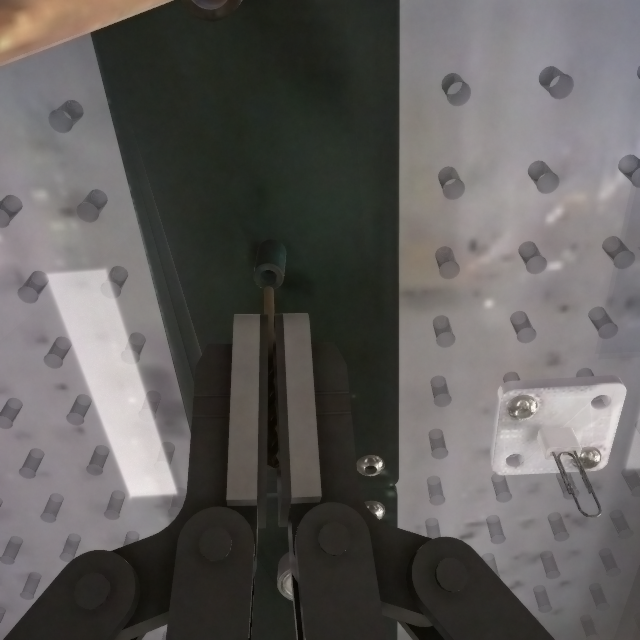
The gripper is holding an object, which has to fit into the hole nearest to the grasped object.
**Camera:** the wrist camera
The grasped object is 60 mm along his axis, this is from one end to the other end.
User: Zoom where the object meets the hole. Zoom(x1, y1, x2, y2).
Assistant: zoom(220, 260, 320, 360)
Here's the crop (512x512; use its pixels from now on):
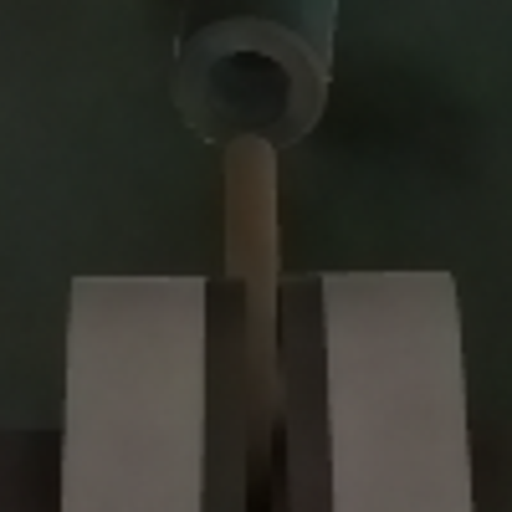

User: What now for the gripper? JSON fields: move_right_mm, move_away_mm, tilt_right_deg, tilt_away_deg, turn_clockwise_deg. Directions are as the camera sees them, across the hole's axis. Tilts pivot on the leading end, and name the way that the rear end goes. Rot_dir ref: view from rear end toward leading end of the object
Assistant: {"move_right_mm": -0.5, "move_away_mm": -1.5, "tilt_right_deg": -5, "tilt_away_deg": 0, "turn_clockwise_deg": 0}
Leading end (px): (249, 153)
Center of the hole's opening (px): (248, 90)
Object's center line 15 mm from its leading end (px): (253, 324)
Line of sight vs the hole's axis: 31 degrees
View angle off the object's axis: 32 degrees
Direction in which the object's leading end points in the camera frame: [-0.08, -0.57, 0.82]
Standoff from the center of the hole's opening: 3.5 mm
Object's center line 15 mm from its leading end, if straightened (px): (227, 322)
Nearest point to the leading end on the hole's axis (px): (243, 126)
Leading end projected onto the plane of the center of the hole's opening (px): (253, 117)
